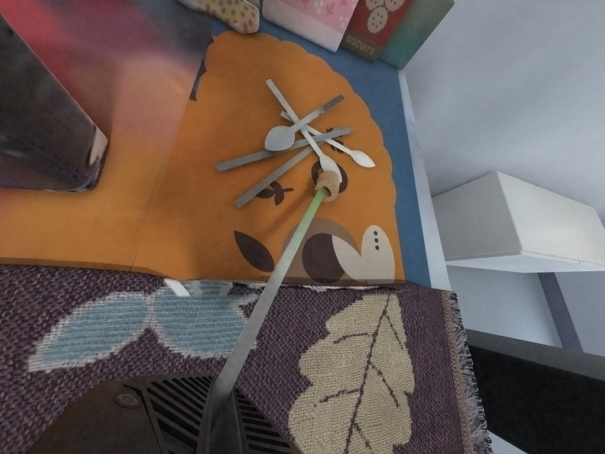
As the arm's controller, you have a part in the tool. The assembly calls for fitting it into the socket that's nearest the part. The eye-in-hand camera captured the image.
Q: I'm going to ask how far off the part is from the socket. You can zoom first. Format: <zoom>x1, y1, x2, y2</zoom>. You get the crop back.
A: <zoom>280, 150, 380, 250</zoom>
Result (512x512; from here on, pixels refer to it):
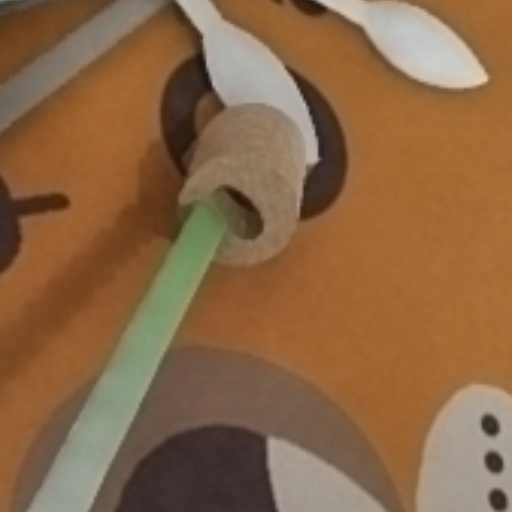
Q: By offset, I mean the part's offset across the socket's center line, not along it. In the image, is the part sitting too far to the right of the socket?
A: No
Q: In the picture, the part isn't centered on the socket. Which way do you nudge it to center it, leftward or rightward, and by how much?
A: Rightward, 4.9 mm
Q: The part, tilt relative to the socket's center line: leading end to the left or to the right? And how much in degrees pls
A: 5° right
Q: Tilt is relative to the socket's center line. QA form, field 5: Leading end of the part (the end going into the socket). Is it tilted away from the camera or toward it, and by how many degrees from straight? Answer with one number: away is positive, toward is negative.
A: -6°
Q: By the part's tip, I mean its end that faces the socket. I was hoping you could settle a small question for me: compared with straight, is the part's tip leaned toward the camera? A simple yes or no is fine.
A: Yes
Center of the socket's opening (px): [237, 212]
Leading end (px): [213, 212]
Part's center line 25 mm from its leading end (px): [181, 276]
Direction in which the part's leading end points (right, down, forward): [0.33, -0.64, 0.70]
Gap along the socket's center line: 1.4 mm
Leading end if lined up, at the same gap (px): [236, 215]
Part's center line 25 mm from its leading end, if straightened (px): [196, 268]
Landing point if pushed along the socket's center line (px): [214, 209]
